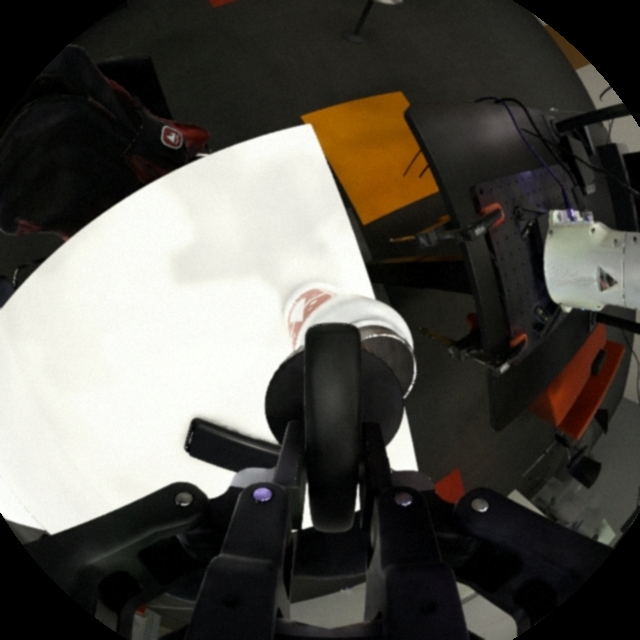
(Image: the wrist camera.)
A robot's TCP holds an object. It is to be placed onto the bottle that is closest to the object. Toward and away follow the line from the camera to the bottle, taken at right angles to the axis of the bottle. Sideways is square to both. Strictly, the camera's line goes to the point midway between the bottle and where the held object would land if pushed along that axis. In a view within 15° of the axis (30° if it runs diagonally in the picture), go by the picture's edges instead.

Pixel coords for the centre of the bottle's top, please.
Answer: (377, 378)
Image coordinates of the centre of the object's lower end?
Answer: (334, 395)
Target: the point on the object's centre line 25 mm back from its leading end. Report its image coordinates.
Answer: (334, 416)
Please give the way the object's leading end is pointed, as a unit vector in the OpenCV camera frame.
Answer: [0.06, -0.12, 0.99]
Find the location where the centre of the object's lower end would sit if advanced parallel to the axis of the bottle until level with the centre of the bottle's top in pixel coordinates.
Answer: (330, 387)
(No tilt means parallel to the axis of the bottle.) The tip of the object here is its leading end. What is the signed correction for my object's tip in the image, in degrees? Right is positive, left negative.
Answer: -9°
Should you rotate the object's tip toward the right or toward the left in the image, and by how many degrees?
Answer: Toward the left, 9°
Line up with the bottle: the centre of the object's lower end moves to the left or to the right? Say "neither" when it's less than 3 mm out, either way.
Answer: Right
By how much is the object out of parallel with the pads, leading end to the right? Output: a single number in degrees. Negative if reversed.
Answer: 1
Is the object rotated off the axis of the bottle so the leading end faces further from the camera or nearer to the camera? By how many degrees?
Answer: 12° further
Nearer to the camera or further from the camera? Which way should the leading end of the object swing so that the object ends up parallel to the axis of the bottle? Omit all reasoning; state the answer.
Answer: Nearer
